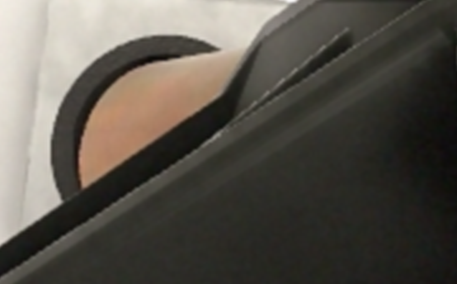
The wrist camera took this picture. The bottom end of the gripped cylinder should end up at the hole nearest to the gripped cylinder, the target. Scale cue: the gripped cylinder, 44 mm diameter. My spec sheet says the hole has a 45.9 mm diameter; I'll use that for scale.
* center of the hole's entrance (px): [162, 143]
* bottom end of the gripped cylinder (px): [166, 153]
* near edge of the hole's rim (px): [139, 58]
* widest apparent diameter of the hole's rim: 186 px
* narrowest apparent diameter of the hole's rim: 172 px
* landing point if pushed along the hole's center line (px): [163, 141]

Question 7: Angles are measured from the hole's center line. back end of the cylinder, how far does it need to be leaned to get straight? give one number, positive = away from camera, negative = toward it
+7°

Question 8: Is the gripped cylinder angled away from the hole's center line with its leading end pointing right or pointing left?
left

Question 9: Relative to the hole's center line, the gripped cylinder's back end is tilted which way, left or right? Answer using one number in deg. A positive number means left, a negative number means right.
-23
